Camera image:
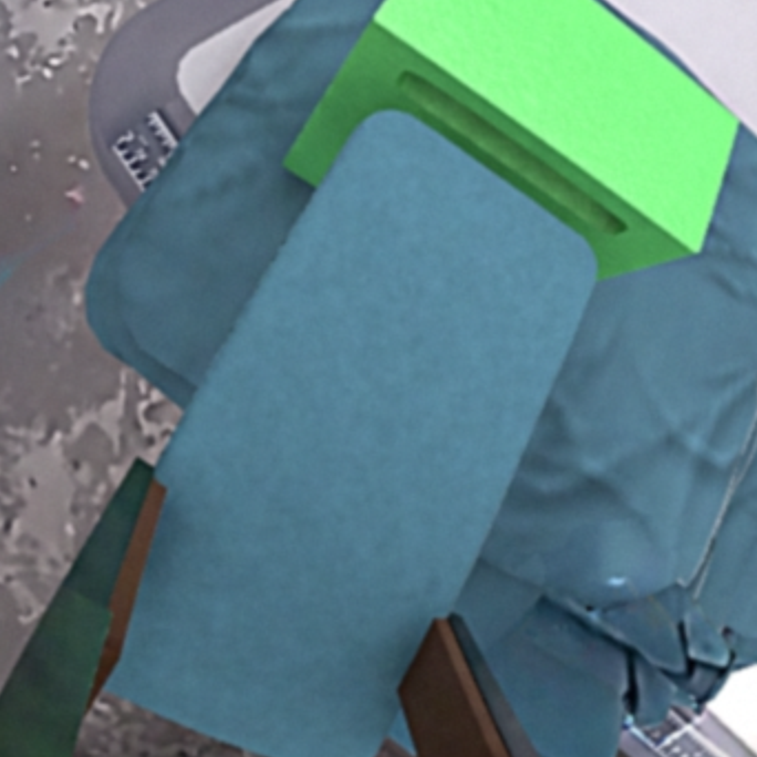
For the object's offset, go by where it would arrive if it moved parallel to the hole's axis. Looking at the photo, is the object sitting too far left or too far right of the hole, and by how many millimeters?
Too far left, 1.9 mm
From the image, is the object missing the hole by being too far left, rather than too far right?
Yes
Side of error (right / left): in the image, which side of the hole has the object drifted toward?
Left
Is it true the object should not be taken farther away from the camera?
No
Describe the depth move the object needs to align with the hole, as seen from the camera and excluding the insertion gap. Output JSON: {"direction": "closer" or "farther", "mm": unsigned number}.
{"direction": "farther", "mm": 2.1}
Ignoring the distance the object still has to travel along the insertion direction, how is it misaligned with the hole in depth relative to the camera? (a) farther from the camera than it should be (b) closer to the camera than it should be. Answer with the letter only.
b
